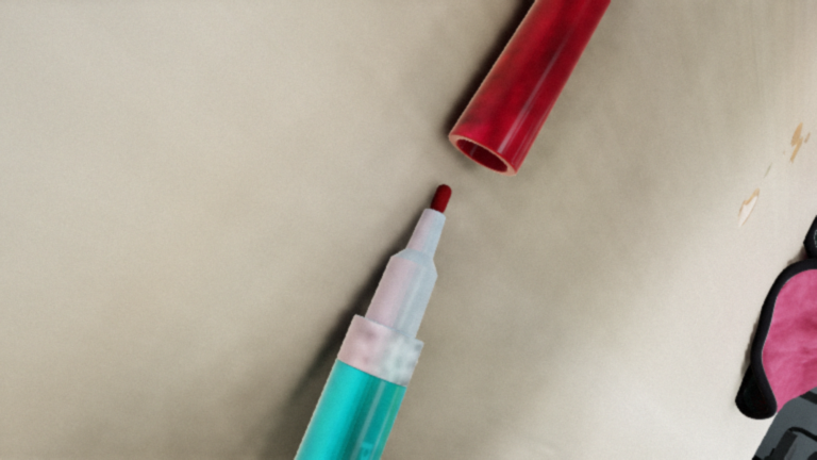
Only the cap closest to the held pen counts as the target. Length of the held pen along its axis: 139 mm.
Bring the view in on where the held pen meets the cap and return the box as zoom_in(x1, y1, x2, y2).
zoom_in(350, 130, 550, 330)
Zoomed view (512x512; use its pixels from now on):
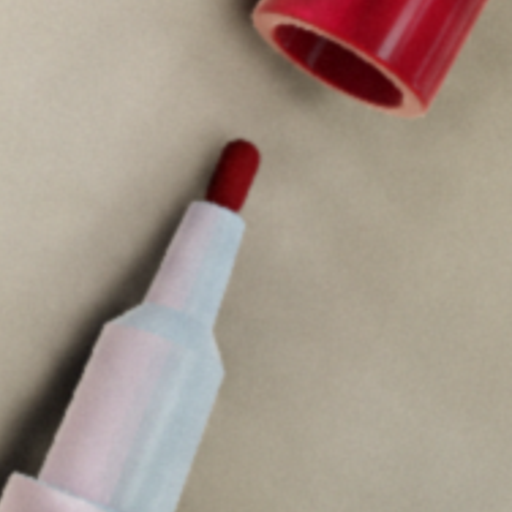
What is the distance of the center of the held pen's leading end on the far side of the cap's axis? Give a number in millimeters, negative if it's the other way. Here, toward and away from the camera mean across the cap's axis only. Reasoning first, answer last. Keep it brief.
Leading end at (246, 142), cap at (337, 66)
Gap along the axis ≈ 8.3 mm
Pushed straight in, it lands at (294, 62)
Its miss has a component of 18.1 px away from the camera
Scale that way ≈ 2.84 px/mm
Offset = 18.1 / 2.84 = 6.4 mm
Answer: 6.4
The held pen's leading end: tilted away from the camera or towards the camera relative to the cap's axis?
away
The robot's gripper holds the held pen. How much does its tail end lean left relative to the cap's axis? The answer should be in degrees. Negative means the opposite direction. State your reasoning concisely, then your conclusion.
Leading end at (246, 142)
20 mm back along its center line: (164, 349)
If it were straight, that would be at (130, 335)
The difference has a component of 35.9 px right
At about 11.54 px/mm, that's 35.9 / 11.54 = 3.1 mm
Its tail end leans asin(3.1 / 20) = 9° that way, so its leading end points left
Answer: -9
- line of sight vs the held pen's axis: 71°
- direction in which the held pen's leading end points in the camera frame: [0.37, -0.90, 0.22]
